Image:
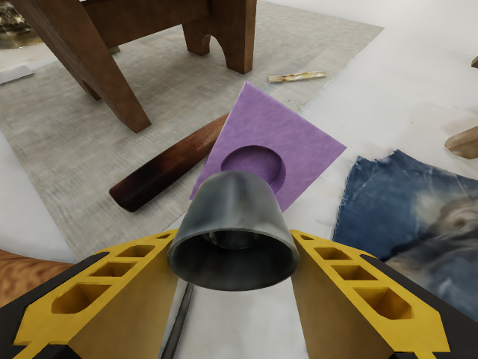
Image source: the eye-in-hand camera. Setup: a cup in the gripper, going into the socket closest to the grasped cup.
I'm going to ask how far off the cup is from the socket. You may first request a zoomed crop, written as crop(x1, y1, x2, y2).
crop(140, 80, 330, 270)
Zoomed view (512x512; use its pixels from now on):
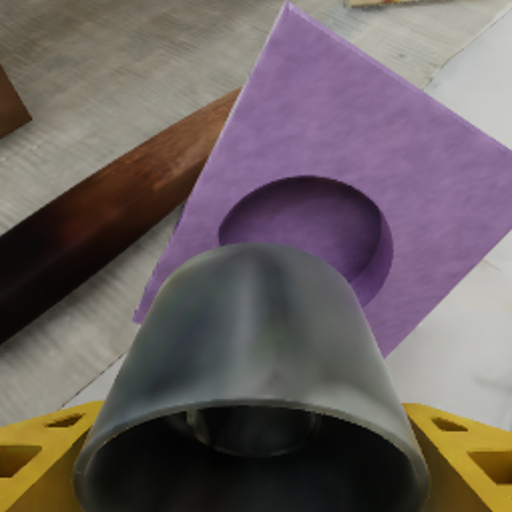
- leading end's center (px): (257,324)
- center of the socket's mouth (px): (302,261)
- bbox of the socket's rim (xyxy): [213, 175, 393, 329]
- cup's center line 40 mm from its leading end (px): (252,484)
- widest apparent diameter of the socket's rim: 181 px
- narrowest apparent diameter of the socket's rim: 152 px
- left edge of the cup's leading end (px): (157,328)
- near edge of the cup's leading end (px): (248,238)
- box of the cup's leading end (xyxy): [154, 239, 359, 387]
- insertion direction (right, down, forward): [0.00, -0.55, 0.84]
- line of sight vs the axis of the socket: 32.6°
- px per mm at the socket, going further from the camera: 2.6
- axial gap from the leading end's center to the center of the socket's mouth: 34 mm
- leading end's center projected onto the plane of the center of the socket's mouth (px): (259,253)
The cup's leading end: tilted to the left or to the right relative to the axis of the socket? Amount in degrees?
right, 0.1°
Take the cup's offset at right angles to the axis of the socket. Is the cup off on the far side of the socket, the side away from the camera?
No
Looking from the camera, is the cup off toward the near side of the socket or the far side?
Near side
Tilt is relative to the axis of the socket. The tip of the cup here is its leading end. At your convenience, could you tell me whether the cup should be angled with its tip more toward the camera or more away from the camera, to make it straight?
Away
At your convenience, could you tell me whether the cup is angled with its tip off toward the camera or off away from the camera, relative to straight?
Toward
